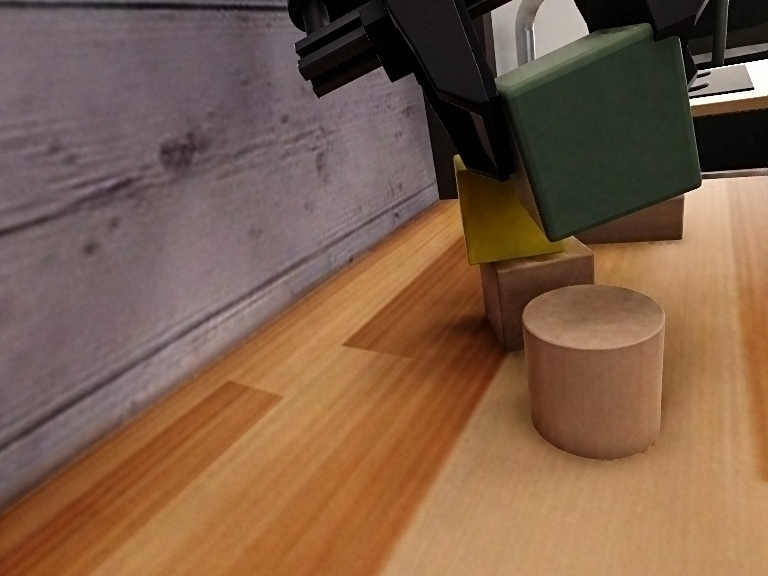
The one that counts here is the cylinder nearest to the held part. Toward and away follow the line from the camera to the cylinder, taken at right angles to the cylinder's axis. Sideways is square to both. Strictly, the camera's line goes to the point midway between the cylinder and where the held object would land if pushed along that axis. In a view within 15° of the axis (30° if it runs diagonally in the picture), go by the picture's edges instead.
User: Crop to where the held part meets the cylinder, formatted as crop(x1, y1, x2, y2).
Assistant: crop(308, 20, 768, 480)
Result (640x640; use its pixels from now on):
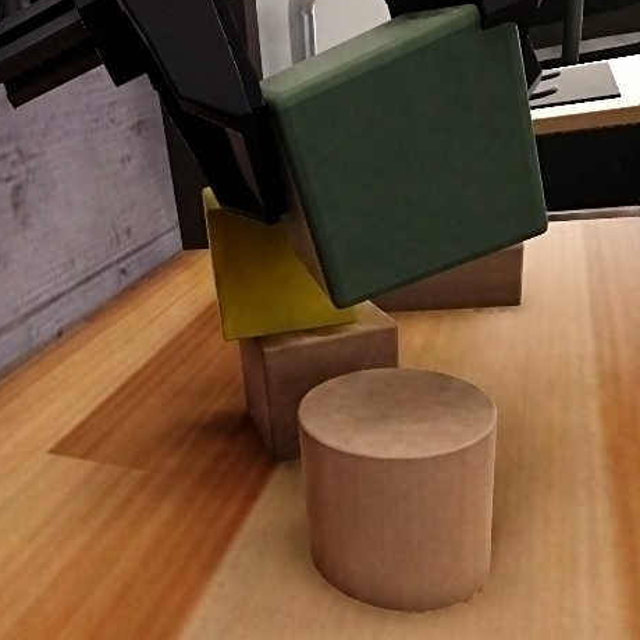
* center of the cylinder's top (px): (391, 406)
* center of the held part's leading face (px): (401, 245)
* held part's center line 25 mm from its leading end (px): (356, 71)
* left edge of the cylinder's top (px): (297, 406)
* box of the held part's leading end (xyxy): [292, 189, 556, 313]
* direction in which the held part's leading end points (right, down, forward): [0.41, 0.83, 0.38]
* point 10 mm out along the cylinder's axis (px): (390, 348)
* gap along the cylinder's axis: 24.7 mm
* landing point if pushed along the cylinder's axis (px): (404, 395)
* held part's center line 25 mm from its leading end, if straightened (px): (398, 57)
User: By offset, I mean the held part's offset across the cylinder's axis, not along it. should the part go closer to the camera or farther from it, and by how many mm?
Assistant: closer to the camera, 3.8 mm
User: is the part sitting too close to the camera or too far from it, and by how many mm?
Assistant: too far from the camera, 3.8 mm
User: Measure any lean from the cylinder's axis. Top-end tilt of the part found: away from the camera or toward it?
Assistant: The top end is tilted 5° toward the camera.
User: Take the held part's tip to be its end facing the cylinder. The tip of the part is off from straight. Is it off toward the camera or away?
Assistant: away
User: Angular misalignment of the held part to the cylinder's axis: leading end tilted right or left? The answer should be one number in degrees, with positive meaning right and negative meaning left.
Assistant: +12
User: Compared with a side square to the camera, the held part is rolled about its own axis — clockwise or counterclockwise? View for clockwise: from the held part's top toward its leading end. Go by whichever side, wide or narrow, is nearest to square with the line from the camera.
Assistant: counterclockwise
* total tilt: 13°
